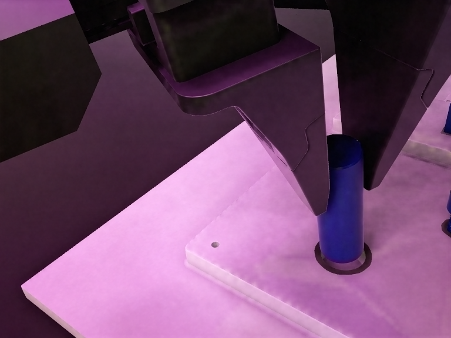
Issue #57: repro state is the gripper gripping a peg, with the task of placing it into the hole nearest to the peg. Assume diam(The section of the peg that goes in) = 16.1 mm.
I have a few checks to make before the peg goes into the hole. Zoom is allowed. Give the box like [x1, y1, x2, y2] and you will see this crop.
[190, 98, 430, 338]
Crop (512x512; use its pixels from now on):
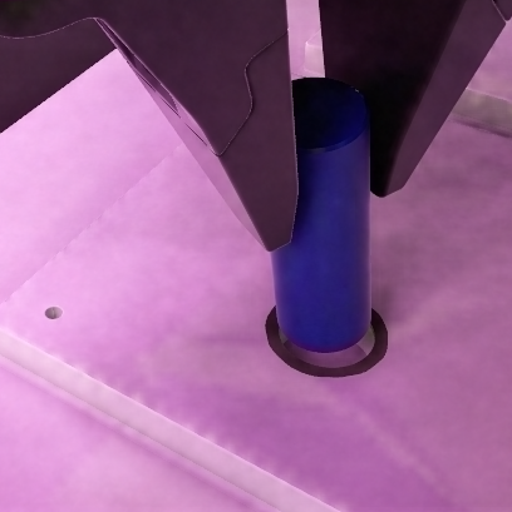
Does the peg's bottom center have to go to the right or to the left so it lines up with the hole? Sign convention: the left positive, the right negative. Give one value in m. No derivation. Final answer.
-0.001
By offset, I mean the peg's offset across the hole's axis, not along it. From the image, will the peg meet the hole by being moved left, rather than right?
No
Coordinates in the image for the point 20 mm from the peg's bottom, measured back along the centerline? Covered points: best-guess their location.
(319, 243)
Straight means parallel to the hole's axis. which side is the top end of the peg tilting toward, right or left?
left
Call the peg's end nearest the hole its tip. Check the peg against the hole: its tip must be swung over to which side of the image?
Left
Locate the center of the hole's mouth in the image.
(326, 332)
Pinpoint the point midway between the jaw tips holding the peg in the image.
(314, 212)
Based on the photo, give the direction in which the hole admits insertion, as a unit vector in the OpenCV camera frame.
[0.07, 0.81, 0.58]
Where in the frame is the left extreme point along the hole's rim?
(278, 325)
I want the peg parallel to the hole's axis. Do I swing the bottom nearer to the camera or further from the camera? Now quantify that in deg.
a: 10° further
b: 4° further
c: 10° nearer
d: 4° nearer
c
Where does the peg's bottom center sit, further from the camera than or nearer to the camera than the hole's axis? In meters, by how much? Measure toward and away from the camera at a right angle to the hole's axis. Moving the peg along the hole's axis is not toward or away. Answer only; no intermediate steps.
0.003 m nearer
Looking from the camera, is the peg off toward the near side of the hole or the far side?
Near side
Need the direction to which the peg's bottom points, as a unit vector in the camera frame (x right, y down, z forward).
[0.20, 0.70, 0.68]
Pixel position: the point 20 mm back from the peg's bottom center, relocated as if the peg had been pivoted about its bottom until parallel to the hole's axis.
(331, 229)
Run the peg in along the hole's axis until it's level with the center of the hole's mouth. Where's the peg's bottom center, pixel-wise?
(320, 344)
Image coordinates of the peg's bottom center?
(323, 316)
